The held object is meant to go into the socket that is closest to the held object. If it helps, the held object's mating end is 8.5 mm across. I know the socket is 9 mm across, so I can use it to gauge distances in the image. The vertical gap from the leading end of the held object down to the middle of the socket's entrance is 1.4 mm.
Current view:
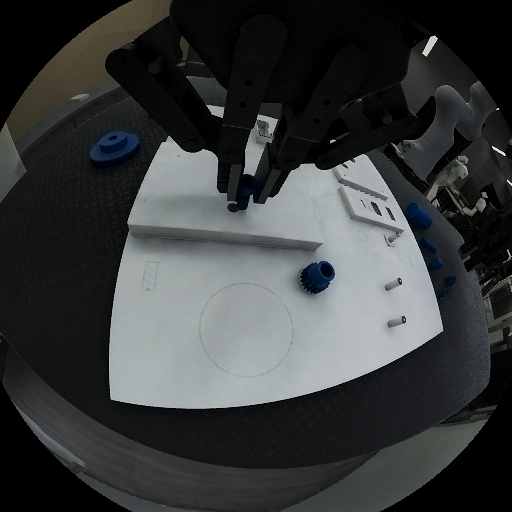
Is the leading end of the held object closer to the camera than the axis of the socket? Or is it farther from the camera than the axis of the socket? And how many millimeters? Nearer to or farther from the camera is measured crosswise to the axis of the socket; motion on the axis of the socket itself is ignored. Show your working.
Leading end at (242, 206), socket at (233, 207)
Gap along the axis ≈ 1.4 mm
Pushed straight in, it lands at (241, 207)
Its miss has a component of 2.9 px farther from the camera
Scale that way ≈ 0.96 px/mm
Offset = 2.9 / 0.96 = 3.0 mm
Answer: Farther, 3.0 mm

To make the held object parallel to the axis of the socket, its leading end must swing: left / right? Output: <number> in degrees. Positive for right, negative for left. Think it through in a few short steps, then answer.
Leading end at (242, 206)
20 mm back along its center line: (245, 189)
If it were straight, that would be at (249, 187)
The difference has a component of 2.5 px left
At about 1.49 px/mm, that's 2.5 / 1.49 = 1.7 mm
Its rear end leans asin(1.7 / 20) = 5° that way, so its leading end points right
Answer: -5

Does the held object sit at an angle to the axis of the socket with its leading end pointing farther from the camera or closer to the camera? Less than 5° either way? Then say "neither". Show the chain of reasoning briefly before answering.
If it were straight, the held object would be seen about 44° from end-on
It's seen about 36° from end-on
Its rear end leans 44 - 36 = 8° closer to the camera, so its leading end points farther from the camera
Answer: Farther
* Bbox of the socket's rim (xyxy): [227, 203, 239, 212]
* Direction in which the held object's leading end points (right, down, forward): [-0.18, 0.35, 0.92]
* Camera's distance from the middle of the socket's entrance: 14.8 cm
